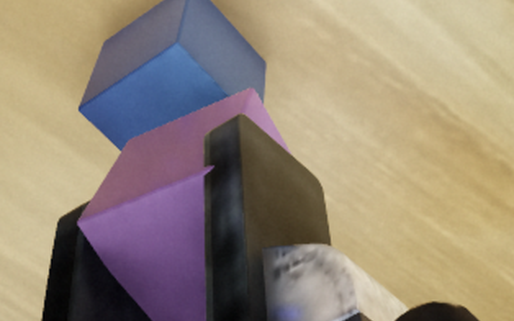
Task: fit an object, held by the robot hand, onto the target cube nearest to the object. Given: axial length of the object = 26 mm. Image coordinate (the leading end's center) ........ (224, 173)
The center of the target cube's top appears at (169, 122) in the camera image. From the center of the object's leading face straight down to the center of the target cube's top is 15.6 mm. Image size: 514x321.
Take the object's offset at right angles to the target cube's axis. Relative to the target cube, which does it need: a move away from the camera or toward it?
away
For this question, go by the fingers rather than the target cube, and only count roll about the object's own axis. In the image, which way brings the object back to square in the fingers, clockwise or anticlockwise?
anticlockwise
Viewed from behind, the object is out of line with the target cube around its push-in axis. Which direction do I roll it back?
Counterclockwise
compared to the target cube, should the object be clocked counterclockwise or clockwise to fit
counterclockwise
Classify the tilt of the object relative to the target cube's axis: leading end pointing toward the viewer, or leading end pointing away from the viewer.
away
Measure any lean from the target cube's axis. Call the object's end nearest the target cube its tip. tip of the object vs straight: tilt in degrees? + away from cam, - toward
+7°
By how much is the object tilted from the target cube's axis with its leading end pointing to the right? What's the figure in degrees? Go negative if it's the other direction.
+8
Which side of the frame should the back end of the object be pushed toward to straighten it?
Right
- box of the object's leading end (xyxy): [127, 85, 323, 252]
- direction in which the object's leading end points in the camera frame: [0.17, -0.37, 0.91]
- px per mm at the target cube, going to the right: 5.3
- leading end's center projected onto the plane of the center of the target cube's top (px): (231, 119)
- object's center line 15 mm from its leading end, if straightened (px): (217, 234)
